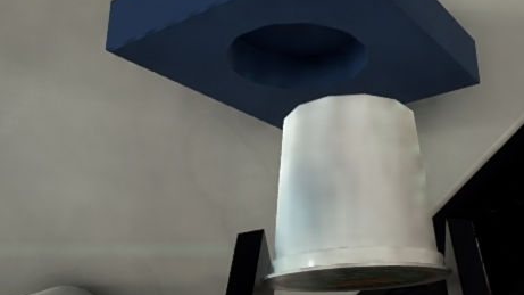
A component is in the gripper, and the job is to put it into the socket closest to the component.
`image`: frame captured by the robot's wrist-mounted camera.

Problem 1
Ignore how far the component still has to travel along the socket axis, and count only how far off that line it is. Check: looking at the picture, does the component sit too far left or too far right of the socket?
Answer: Too far right
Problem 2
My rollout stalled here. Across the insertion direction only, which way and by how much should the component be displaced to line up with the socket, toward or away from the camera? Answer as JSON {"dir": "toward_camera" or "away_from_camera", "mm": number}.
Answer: {"dir": "toward_camera", "mm": 8.6}
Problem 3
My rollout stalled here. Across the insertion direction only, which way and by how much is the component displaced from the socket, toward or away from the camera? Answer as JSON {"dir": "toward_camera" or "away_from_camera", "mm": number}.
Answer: {"dir": "away_from_camera", "mm": 8.6}
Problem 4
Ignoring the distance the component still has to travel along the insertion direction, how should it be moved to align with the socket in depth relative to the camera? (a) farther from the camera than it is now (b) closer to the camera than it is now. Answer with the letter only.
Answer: b
